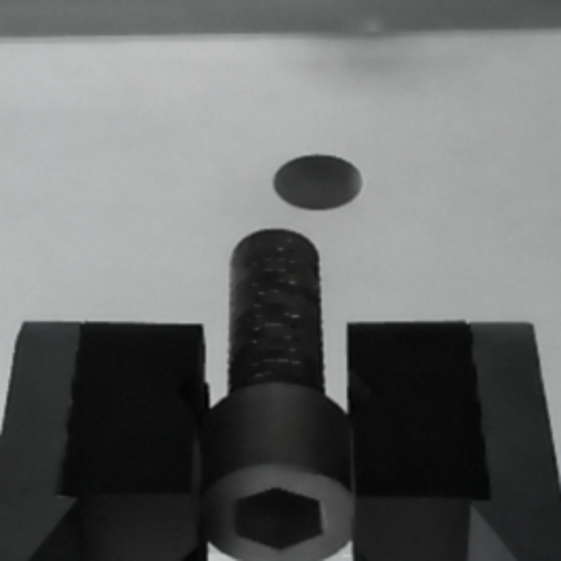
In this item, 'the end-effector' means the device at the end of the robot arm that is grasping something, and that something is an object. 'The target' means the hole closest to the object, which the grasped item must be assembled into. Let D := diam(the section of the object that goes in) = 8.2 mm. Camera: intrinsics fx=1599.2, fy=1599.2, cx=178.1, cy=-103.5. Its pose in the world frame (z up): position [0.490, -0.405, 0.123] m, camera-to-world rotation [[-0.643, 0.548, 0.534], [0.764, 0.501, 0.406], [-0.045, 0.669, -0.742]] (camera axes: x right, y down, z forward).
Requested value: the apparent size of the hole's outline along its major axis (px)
88 px
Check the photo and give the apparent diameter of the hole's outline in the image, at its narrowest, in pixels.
54 px
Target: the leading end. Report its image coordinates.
(274, 257)
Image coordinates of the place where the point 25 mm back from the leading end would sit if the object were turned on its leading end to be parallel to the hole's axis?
(274, 516)
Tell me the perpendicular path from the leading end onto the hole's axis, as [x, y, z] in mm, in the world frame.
[3.6, 9.4, 0.0]
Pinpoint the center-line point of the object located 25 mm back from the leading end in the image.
(277, 483)
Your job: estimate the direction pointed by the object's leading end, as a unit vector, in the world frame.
[0.14, 0.11, -0.98]
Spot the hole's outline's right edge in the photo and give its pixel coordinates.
(362, 183)
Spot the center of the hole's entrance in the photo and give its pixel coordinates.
(318, 183)
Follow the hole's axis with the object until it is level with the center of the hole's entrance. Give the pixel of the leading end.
(274, 127)
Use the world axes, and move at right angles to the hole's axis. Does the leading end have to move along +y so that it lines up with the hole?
yes
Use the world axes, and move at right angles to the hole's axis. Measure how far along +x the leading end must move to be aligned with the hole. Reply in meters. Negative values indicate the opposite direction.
+0.004
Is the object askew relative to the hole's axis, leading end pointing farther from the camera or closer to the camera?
farther
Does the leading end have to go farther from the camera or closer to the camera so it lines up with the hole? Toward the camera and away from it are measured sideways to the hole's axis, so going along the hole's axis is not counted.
farther
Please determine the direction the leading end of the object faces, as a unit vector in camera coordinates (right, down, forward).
[0.04, -0.52, 0.85]
